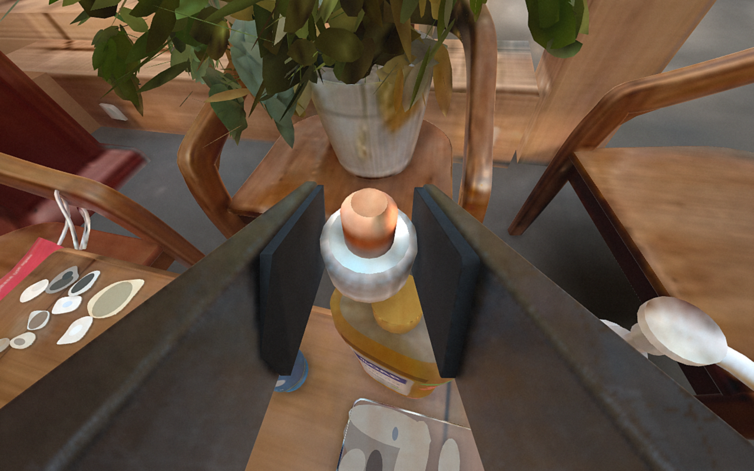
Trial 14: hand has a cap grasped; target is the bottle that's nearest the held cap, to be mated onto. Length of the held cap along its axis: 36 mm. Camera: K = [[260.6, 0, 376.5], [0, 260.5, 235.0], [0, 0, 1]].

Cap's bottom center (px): (369, 261)
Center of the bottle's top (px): (397, 296)
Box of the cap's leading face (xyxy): [327, 226, 410, 302]
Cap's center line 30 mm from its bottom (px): (369, 215)
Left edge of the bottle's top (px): (370, 298)
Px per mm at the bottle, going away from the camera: 2.1
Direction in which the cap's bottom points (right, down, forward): [-0.03, 0.50, 0.86]
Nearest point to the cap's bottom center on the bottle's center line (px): (397, 267)
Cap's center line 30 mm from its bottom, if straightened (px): (359, 209)
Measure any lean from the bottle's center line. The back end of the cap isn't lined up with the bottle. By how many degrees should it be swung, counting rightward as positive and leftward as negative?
-5°
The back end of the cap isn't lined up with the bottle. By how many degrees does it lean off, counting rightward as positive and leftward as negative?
+5°
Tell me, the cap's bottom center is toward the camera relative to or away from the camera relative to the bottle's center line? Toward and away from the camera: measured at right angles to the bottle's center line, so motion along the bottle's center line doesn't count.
Away
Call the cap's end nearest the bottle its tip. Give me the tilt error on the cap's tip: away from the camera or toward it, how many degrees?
Away from the camera, 5°
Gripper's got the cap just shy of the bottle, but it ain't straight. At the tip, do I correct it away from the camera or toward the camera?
Toward
